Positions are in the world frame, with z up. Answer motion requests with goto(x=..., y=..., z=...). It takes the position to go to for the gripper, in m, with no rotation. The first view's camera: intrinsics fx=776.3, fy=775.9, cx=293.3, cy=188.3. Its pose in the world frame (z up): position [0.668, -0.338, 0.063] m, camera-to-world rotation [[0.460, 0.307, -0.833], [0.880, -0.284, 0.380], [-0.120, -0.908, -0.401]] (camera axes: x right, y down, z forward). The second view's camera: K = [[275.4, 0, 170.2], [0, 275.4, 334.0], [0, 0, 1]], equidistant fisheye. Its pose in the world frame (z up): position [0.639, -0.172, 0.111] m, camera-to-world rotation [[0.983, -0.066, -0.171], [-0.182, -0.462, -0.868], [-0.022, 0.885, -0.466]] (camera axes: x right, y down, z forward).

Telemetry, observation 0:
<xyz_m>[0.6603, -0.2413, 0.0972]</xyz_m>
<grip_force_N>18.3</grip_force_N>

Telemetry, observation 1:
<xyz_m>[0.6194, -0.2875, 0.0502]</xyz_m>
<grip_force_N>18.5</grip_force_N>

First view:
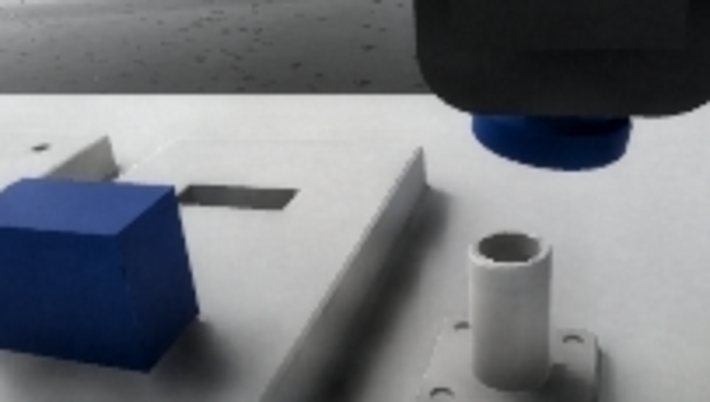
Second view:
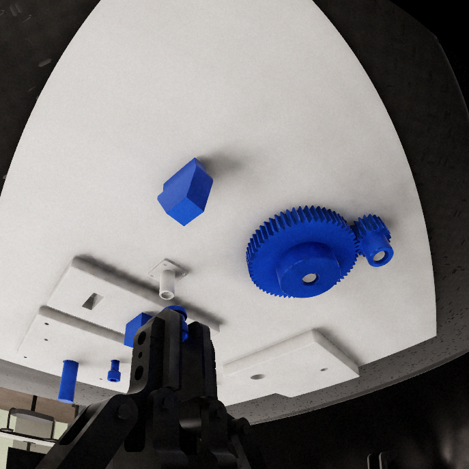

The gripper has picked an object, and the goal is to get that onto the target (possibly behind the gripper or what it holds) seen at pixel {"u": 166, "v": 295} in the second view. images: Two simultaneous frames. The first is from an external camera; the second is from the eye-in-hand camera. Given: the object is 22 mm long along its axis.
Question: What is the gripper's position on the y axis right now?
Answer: -0.2875

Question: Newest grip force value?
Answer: 18.5 N

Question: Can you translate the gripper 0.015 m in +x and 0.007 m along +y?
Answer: goto(x=0.6344, y=-0.2805, z=0.0502)

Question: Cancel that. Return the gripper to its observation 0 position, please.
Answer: goto(x=0.6603, y=-0.2413, z=0.0972)
